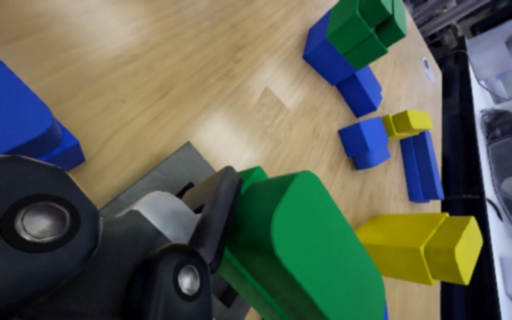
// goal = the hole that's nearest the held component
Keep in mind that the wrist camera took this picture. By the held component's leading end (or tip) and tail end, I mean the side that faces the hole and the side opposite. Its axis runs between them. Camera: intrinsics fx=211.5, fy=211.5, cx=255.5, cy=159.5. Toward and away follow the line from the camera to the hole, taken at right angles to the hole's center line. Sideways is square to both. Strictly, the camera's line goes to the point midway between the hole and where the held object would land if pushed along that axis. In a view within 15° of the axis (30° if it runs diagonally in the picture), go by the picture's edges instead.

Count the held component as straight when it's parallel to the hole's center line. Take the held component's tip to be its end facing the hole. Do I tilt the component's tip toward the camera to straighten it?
No.

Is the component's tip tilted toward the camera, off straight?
Yes.

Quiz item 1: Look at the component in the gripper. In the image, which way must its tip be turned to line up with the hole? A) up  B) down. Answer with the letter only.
A

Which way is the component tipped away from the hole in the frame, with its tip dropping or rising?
dropping

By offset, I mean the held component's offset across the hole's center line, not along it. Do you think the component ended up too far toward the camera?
No

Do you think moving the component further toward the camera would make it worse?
No

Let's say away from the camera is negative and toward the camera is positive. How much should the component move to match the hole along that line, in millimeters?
+5.4 mm
